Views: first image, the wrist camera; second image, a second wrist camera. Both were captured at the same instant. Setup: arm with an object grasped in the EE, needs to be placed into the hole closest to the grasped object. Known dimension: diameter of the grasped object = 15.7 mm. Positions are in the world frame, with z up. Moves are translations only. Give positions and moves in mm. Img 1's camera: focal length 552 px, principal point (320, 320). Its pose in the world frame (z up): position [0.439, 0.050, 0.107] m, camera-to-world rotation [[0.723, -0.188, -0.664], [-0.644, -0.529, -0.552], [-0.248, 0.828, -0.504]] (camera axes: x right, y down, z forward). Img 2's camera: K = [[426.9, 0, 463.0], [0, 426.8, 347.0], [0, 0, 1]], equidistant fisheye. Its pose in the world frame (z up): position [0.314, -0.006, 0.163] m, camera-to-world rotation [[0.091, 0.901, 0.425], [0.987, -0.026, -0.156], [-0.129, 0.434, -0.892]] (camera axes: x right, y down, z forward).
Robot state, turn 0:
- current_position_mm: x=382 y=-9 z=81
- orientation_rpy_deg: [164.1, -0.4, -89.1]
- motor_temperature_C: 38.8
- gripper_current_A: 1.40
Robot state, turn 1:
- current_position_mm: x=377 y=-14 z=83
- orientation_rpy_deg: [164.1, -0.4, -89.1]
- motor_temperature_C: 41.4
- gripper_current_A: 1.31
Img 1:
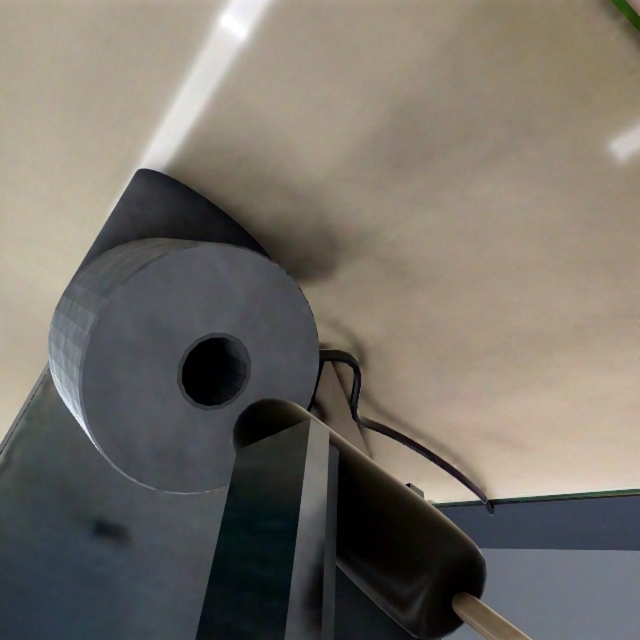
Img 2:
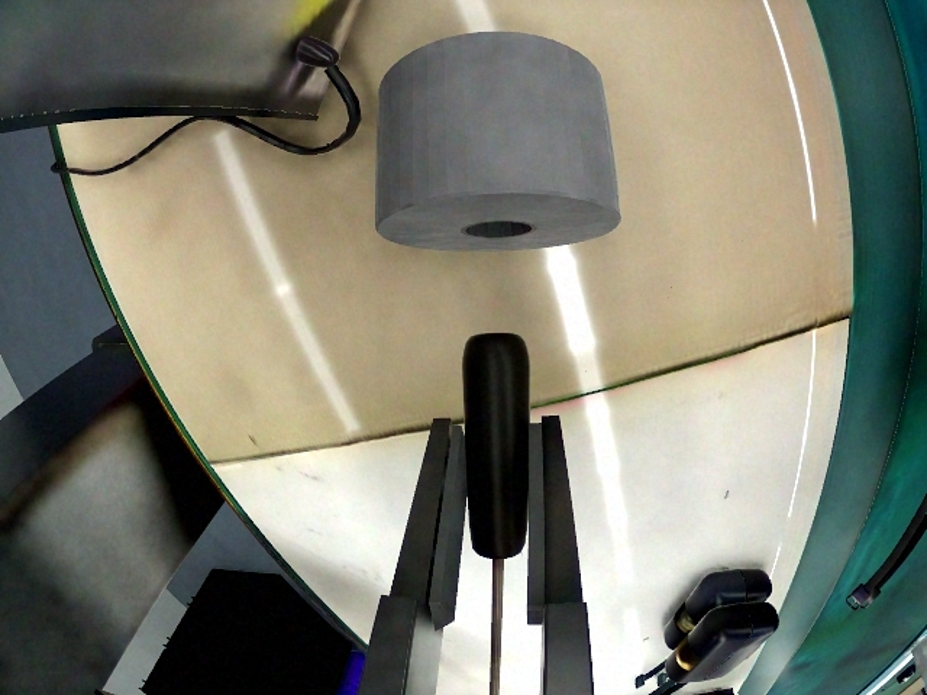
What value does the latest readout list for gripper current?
1.31 A

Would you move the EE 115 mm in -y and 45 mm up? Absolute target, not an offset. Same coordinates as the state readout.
x=377 y=-129 z=128
